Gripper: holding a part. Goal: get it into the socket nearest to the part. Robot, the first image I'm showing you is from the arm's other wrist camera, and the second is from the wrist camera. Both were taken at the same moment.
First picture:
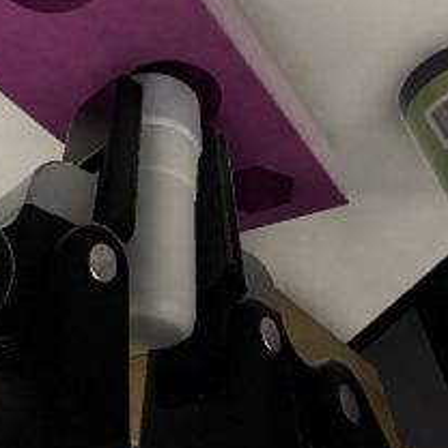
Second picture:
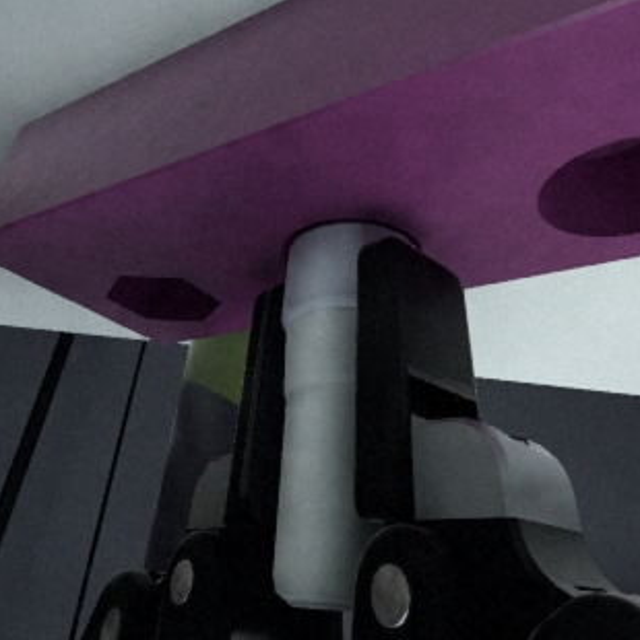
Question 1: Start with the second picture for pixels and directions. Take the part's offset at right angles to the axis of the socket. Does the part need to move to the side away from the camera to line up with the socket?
Yes

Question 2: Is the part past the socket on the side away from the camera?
No
